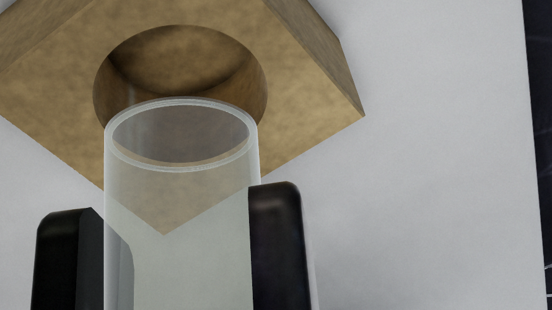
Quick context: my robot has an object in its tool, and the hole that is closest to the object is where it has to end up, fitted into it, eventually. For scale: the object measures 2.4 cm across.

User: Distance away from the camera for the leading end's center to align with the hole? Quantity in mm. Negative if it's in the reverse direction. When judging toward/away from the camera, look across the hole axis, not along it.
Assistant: -3

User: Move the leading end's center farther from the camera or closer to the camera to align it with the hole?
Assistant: Closer

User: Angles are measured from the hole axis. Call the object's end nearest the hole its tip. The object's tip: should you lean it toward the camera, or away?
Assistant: away
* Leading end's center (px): (181, 136)
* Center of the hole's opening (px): (181, 99)
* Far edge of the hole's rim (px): (183, 162)
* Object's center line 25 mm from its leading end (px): (186, 292)
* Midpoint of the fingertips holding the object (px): (183, 220)
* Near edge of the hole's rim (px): (178, 24)
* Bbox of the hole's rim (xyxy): [92, 24, 267, 162]
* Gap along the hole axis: 5 mm
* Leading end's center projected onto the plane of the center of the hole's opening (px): (180, 114)
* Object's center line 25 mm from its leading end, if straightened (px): (185, 260)
